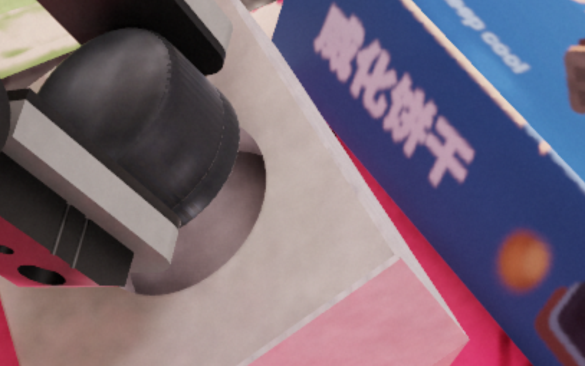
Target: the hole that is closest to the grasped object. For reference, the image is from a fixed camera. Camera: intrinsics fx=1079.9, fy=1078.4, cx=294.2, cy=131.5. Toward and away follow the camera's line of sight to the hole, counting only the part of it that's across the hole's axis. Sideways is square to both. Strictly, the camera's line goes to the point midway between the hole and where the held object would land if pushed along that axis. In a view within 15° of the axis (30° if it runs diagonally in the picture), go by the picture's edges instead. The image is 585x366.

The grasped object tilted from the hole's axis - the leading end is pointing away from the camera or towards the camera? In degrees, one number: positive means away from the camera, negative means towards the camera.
-3
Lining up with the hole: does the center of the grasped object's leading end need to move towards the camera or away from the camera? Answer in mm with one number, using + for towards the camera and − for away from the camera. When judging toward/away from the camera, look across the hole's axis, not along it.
0
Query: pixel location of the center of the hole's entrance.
(176, 203)
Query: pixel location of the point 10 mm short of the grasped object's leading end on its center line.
(126, 130)
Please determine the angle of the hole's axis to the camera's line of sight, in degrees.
44
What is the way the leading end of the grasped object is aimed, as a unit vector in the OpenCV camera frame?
[0.48, 0.51, 0.71]
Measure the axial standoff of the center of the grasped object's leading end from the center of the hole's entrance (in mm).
8
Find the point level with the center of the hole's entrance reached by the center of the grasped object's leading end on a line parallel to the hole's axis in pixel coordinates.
(190, 188)
